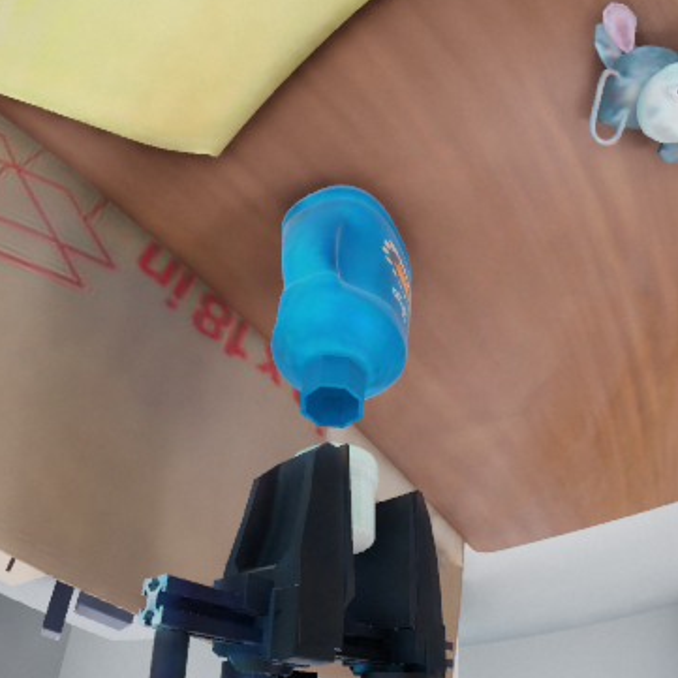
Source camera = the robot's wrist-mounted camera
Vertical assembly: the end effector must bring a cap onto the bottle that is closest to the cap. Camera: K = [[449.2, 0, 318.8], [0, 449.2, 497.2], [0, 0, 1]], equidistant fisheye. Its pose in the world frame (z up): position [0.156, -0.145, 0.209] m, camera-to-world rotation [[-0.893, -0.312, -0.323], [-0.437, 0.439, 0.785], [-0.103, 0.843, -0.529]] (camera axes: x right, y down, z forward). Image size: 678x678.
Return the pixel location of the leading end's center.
[332, 467]

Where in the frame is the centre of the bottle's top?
[332, 406]

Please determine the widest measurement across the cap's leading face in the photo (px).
90 px

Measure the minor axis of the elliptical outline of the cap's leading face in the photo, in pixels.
49 px

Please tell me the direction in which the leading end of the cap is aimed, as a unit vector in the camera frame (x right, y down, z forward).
[-0.02, -0.87, 0.49]

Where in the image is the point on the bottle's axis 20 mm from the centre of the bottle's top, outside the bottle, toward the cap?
[326, 458]

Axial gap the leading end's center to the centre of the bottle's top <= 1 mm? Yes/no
No

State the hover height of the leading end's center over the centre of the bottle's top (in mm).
19.0 mm

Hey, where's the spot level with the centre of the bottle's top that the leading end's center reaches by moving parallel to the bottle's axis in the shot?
[337, 418]

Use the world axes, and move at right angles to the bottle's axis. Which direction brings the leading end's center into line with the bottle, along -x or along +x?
+x

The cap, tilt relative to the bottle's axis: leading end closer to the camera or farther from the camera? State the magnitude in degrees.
Closer, 3°

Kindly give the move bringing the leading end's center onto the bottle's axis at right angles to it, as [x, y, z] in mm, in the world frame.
[4.0, -4.0, 0.0]

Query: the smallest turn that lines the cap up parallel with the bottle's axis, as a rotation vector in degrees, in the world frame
[-1, 8, 0]

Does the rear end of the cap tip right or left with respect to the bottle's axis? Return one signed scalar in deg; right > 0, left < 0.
7

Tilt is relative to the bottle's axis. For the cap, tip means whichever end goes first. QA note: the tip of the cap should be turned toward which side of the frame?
Right

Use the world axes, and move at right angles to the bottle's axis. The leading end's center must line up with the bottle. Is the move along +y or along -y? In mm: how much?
-y, 4.0 mm

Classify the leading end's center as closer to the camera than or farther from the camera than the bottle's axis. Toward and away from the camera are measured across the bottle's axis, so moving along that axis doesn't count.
Farther
